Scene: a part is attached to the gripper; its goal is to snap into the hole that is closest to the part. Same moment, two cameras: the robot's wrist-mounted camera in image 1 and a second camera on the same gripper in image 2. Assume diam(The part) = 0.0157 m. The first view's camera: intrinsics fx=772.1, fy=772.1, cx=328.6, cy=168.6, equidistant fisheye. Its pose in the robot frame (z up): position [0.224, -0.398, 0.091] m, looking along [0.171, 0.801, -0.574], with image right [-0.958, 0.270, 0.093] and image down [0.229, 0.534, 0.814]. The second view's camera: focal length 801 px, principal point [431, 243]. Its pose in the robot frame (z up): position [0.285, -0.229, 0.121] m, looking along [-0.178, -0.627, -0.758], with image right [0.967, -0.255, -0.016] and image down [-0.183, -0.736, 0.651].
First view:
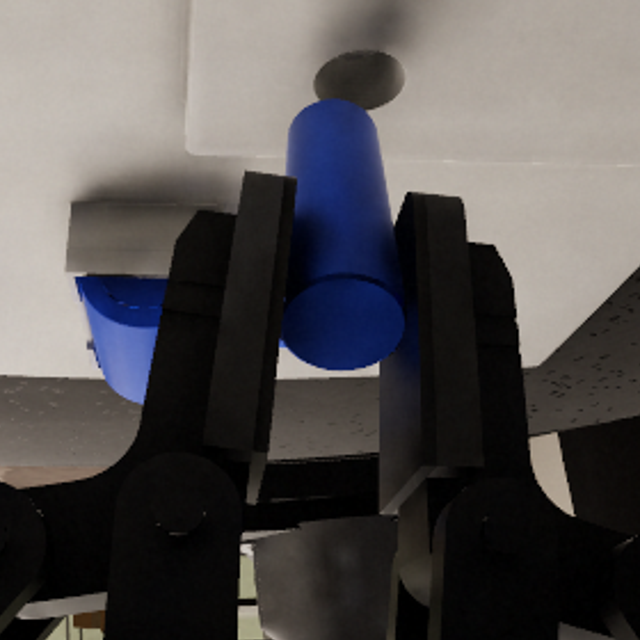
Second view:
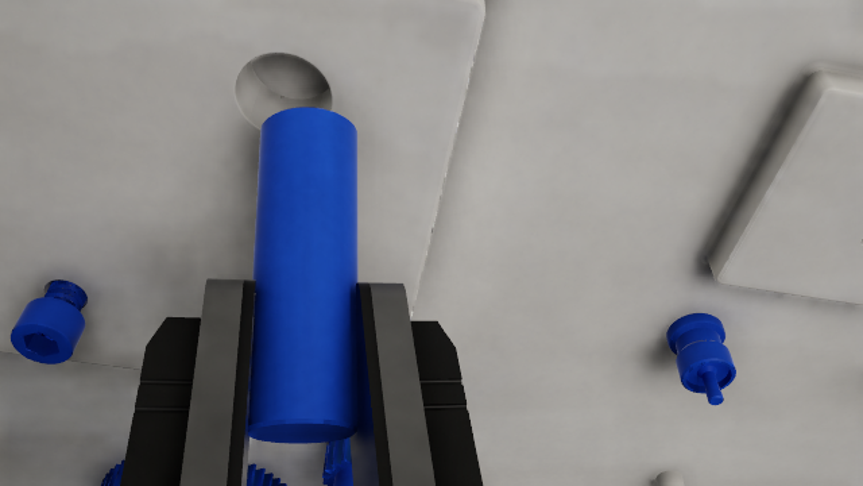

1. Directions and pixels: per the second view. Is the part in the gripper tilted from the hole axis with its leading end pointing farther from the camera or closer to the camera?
closer
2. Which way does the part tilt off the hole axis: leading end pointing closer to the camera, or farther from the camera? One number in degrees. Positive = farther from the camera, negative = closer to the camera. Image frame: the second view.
-23
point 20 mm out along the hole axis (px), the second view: [263, 162]
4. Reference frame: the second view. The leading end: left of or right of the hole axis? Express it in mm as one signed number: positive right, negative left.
5.7
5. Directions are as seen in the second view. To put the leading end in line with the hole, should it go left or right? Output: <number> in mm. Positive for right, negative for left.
-5.7
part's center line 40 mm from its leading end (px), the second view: [303, 370]
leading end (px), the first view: [332, 139]
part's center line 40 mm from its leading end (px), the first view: [340, 281]
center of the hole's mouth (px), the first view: [360, 82]
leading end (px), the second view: [309, 131]
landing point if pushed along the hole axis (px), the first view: [326, 87]
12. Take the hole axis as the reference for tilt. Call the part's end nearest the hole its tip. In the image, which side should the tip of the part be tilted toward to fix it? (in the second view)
Right
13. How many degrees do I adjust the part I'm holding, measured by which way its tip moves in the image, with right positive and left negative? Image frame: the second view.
11°
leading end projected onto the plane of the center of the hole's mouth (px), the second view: [318, 94]
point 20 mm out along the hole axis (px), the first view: [374, 172]
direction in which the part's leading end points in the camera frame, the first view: [-0.02, -0.49, 0.87]
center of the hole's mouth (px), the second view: [283, 97]
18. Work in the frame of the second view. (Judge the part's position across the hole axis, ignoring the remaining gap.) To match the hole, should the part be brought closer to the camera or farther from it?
Farther
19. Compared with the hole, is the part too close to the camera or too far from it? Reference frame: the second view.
Too close
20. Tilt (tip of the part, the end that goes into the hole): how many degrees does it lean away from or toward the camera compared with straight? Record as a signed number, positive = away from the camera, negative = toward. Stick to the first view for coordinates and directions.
26°
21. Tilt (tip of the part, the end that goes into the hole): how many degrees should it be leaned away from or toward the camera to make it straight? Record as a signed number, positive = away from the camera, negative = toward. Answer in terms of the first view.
-26°
